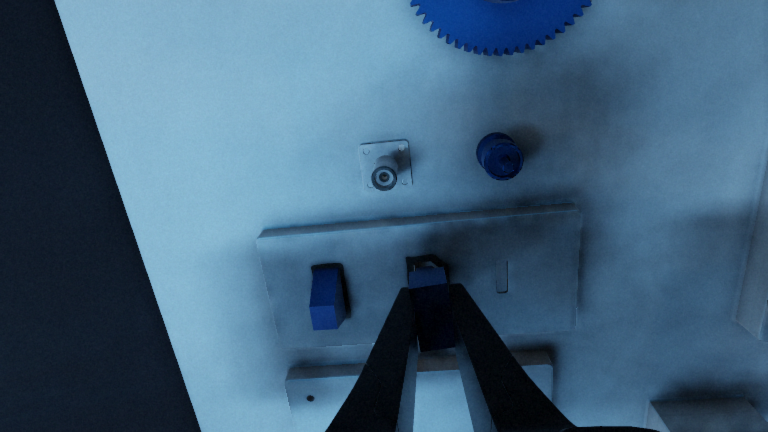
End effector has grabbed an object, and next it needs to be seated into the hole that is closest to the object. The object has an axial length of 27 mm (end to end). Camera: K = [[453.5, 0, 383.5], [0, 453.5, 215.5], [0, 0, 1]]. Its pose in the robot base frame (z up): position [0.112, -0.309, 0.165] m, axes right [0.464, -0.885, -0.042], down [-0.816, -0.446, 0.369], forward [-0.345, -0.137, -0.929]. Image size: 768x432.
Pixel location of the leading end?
(430, 287)
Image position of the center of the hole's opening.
(428, 283)
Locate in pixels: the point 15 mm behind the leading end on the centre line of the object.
(432, 303)
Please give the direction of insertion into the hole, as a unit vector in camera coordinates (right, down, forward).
[0.04, -0.37, 0.93]
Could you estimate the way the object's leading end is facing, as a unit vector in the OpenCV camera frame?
[0.06, -0.19, 0.98]
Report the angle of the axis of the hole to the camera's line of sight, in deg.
30
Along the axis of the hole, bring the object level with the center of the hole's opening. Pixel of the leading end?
(429, 281)
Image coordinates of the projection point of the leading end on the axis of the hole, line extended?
(429, 290)
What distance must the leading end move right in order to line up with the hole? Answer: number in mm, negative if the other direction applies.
0
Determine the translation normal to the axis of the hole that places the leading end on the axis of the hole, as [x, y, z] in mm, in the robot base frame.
[-1.0, -0.2, 0.0]
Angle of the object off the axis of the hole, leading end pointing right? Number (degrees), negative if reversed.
0
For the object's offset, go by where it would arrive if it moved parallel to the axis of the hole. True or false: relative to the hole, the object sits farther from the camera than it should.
False
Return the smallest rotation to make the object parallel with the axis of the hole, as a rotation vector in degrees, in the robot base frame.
[6, -9, 0]
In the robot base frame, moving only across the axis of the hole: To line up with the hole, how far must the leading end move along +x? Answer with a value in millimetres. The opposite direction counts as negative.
-1
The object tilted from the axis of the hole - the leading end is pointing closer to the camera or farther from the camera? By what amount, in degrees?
11 degrees farther
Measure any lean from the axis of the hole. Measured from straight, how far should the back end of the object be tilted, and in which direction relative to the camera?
11°, away from the camera
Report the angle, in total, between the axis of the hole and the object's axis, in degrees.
11
